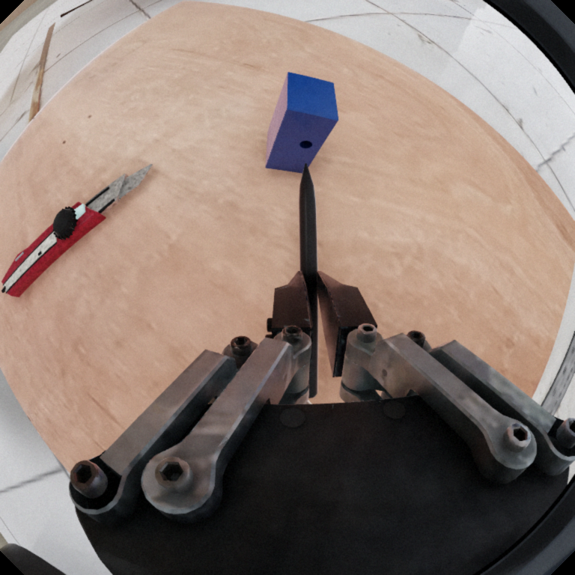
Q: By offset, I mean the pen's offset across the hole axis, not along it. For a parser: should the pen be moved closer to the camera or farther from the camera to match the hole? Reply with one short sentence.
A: It should be moved farther from the camera.

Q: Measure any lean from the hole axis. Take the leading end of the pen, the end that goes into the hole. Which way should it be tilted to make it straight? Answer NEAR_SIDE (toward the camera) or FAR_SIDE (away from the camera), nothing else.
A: FAR_SIDE

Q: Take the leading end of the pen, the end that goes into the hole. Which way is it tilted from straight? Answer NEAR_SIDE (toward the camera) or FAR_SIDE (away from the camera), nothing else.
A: NEAR_SIDE

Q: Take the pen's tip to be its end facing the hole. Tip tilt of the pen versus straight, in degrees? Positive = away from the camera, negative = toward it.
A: -7°
